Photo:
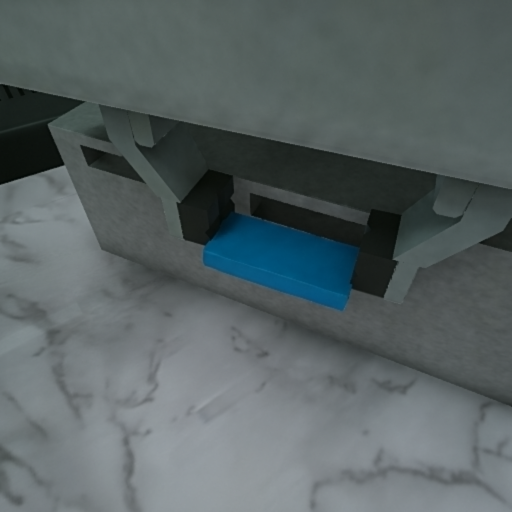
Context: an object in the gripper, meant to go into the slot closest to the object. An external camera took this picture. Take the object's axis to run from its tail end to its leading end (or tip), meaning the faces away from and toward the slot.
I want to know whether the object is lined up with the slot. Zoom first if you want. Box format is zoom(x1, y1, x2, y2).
zoom(150, 60, 430, 340)
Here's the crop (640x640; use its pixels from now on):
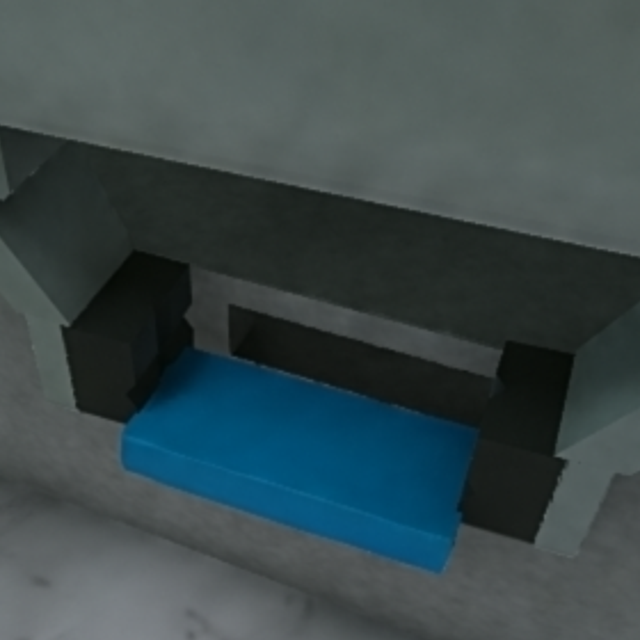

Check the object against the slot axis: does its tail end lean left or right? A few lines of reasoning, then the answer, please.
Leading end at x=325, y=403
10 mm back along its center line: x=302, y=452
If it were straight, that would be at x=297, y=451
The difference has a component of 4.3 px right
At about 7.67 px/mm, that's 4.3 / 7.67 = 0.6 mm
Its tail end leans asin(0.6 / 10) = 3° that way, so its leading end points left
So: Right

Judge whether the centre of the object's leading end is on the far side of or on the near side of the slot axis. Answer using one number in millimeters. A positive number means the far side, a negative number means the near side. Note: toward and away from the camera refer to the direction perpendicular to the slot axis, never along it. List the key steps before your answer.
Leading end at x=325, y=403, slot at x=369, y=371
Gap along the axis ≈ 12.9 mm
Pushed straight in, it lands at x=358, y=348
Its miss has a component of 14.0 px to the near side
Scale that way ≈ 5.01 px/mm
Offset = 14.0 / 5.01 = 2.8 mm
So: -2.8

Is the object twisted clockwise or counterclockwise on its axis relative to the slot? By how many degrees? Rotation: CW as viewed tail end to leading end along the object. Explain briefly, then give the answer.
Across its leading end, its midline runs from x=182, y=362 to x=480, y=449
Matched to the slot, that would run from x=183, y=367 to x=482, y=444
So it's rolled about 2° clockwise
So: Clockwise, 2 degrees

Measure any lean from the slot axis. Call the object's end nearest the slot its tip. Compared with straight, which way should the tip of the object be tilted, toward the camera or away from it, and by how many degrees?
Toward the camera, 2°

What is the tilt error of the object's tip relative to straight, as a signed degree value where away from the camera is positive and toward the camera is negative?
+2°

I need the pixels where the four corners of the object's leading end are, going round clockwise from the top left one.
x=182, y=343, x=487, y=430, x=475, y=466, x=183, y=380

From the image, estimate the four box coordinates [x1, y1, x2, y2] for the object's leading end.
[182, 343, 487, 466]

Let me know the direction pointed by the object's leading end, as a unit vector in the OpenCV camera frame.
[0.37, -0.66, 0.65]

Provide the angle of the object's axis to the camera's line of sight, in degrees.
44 degrees
